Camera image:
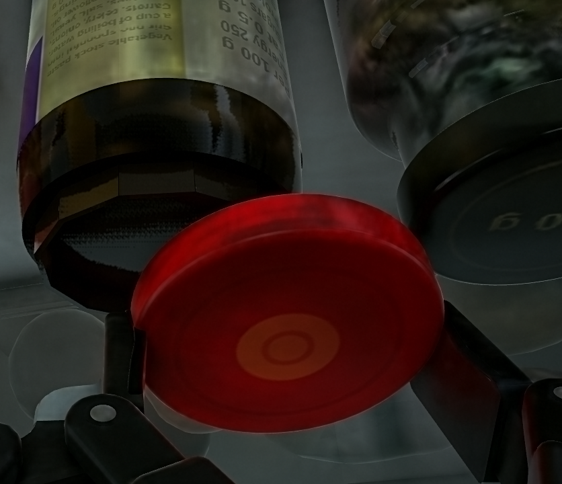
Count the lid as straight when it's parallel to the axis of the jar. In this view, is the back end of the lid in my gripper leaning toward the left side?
No
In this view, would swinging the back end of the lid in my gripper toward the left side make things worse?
No
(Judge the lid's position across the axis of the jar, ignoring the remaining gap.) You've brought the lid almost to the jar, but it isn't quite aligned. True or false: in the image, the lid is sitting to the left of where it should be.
False
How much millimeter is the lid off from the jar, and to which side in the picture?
24.8 mm to the right
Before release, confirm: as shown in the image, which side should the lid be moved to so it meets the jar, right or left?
Left
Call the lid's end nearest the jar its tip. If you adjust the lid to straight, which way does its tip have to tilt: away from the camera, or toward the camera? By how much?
Toward the camera, 16 degrees
